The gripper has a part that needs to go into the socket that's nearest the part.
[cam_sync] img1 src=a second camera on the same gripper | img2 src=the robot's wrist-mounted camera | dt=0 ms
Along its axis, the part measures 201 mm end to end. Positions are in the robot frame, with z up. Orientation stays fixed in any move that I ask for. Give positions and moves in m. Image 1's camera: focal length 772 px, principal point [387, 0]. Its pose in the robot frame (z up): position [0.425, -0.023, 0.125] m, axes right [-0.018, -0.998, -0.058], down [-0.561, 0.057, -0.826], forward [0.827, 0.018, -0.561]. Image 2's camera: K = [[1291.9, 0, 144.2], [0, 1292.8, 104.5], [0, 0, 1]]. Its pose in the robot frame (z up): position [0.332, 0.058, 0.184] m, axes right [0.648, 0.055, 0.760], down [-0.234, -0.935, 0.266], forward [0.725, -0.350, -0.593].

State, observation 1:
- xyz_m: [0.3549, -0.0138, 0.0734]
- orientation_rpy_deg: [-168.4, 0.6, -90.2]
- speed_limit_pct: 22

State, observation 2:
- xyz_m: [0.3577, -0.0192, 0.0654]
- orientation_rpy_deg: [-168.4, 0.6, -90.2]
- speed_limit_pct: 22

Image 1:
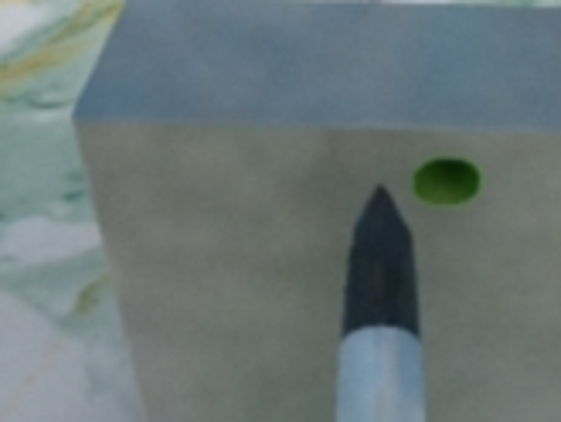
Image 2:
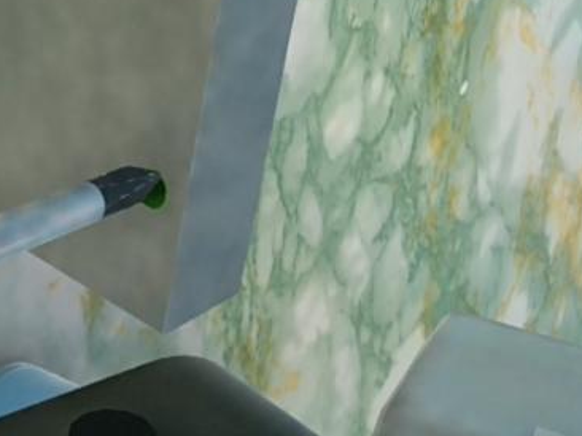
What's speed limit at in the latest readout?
22%

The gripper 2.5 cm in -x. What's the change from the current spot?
[-0.0250, 0.0000, 0.0000]
